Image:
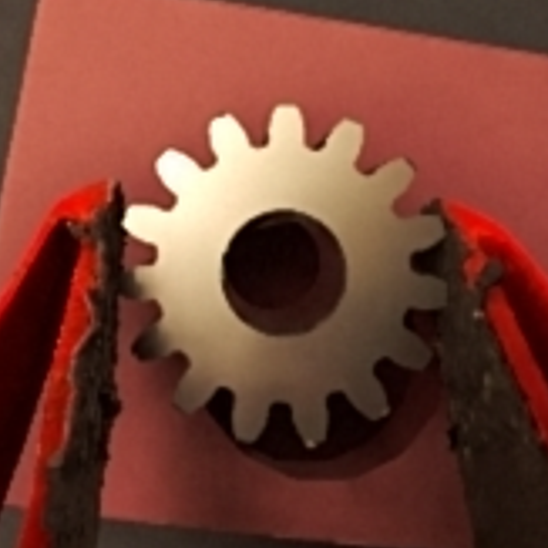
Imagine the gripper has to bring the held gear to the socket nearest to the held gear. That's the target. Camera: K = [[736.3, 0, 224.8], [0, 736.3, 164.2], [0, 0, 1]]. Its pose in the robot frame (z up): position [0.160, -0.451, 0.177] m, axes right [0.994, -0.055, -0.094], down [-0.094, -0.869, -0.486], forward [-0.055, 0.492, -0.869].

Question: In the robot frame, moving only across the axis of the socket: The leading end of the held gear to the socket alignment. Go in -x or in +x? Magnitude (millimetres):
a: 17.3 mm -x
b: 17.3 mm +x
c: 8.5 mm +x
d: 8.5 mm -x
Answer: c

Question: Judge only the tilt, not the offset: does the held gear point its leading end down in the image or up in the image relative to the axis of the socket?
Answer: Up

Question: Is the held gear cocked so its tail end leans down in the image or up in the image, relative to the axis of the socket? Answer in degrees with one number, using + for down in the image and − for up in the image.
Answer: +7

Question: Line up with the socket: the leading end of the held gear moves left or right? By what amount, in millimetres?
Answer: Right, 9.8 mm

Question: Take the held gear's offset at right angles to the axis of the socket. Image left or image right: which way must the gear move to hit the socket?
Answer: Image right

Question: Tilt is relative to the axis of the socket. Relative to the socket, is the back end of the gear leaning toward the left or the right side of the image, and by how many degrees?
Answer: Toward the left side, 7 degrees

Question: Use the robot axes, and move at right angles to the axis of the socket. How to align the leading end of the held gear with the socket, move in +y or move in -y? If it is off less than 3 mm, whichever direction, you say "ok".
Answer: -y

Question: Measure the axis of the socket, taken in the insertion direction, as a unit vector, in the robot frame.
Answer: [-0.18, 0.31, -0.93]

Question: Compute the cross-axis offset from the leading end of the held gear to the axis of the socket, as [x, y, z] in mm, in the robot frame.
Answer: [8.5, -12.1, -5.7]

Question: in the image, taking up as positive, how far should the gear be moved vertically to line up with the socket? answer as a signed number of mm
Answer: -12.6 mm

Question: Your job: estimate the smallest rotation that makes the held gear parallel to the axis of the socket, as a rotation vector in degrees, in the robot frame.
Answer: [-6, 7, 3]
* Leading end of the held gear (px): [271, 261]
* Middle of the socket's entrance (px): [322, 341]
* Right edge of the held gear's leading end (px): [406, 263]
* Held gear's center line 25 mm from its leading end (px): [283, 272]
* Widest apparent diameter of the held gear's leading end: 269 px
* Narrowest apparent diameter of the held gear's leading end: 265 px

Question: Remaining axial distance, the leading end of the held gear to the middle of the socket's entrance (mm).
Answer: Unclear from nearly end-on: roughly 1 to 15 mm. A look from the side would help.
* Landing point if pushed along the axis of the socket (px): [263, 264]
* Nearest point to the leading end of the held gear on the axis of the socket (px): [334, 342]
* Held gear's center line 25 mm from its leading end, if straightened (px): [306, 247]
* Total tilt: 10 degrees
